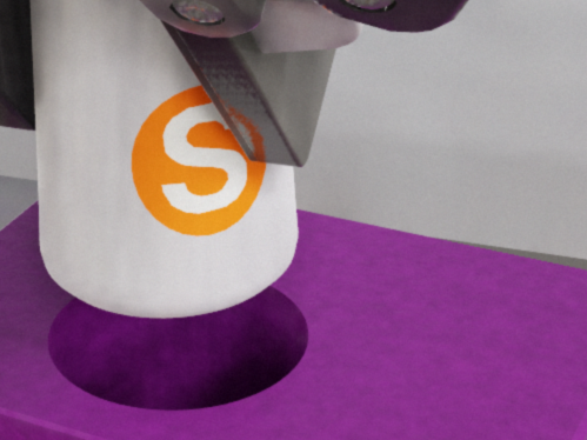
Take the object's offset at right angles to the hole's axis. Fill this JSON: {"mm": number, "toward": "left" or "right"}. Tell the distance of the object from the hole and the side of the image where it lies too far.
{"mm": 1, "toward": "left"}

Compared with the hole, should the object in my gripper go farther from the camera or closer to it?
It should go closer to the camera.

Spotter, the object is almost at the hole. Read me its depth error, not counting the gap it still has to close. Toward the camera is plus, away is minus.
-5 mm

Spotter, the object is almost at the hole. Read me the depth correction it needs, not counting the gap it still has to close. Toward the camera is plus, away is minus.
+5 mm
